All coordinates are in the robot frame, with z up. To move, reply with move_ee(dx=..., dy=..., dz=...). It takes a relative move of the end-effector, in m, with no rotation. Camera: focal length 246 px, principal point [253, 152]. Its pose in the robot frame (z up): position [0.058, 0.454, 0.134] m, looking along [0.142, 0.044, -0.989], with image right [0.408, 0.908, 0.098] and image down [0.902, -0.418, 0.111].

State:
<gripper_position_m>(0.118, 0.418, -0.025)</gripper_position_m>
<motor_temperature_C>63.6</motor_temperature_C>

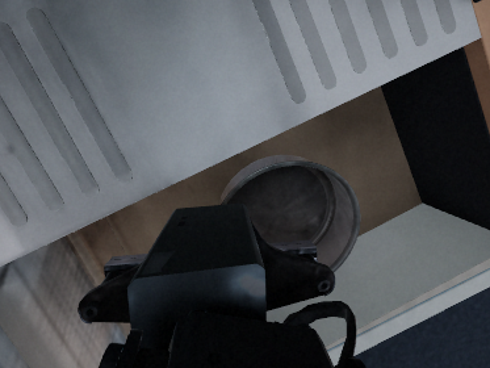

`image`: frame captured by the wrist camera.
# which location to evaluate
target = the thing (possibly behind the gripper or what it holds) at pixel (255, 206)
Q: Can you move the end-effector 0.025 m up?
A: move_ee(dx=0.000, dy=0.000, dz=0.025)
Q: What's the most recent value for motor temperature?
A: 63.6 C
